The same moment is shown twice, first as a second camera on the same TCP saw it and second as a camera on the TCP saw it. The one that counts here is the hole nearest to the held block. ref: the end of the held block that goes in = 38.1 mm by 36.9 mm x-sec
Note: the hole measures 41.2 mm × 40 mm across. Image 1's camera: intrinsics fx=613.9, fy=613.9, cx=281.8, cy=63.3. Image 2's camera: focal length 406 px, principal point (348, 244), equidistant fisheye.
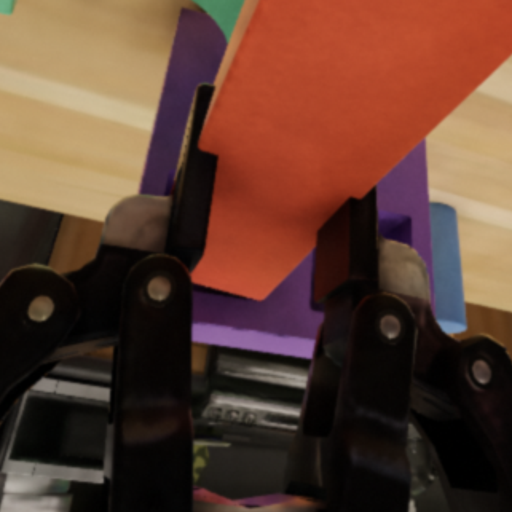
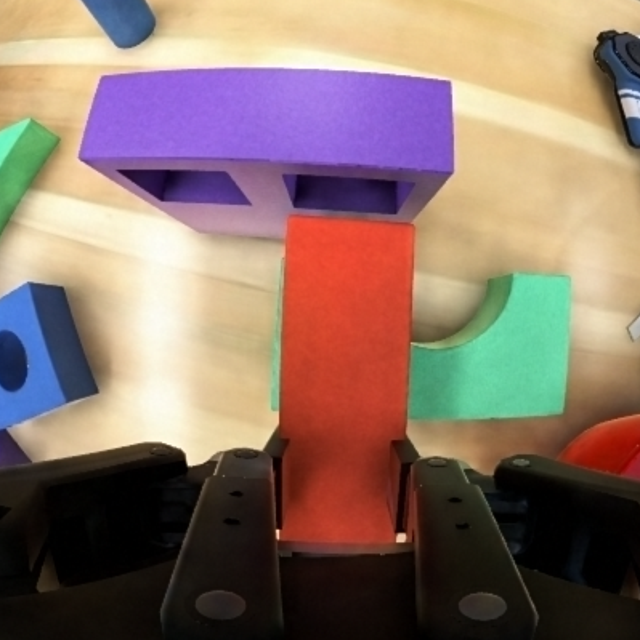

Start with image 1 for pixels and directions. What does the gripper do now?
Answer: Twist the held block 6° counterclockwise, as seen from its rear end. Move the held block 3 mm up in the image. Then guide it straight in.
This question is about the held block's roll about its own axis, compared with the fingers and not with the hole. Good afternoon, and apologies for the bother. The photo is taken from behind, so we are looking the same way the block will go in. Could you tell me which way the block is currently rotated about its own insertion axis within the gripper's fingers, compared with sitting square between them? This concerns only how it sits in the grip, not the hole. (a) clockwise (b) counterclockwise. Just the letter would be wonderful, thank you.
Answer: a
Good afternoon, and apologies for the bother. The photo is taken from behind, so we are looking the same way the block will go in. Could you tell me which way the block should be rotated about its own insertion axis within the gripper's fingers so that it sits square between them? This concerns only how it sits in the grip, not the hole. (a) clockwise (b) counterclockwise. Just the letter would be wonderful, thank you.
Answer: b
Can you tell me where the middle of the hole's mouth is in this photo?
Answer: (215, 232)
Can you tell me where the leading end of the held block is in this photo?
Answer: (221, 230)
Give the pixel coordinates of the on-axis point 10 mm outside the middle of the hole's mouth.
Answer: (221, 223)
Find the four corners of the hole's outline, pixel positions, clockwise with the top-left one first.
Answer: (169, 167), (275, 188), (264, 302), (146, 283)
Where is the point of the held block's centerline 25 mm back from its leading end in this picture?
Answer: (239, 203)
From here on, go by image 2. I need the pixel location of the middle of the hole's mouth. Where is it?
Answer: (346, 196)
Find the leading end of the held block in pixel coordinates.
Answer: (344, 229)
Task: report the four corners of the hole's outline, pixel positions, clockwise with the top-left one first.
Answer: (279, 173), (416, 182), (396, 214), (293, 208)
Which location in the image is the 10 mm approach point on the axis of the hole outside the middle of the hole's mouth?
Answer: (344, 225)
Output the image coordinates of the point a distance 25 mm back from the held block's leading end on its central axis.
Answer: (340, 306)
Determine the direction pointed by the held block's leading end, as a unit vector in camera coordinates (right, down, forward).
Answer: [0.05, -0.99, 0.14]
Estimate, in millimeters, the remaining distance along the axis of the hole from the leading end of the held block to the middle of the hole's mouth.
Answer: 12 mm
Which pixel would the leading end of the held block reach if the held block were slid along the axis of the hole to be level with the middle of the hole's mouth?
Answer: (346, 194)
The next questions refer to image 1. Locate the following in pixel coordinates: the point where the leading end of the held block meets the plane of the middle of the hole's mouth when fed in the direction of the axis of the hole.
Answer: (214, 241)
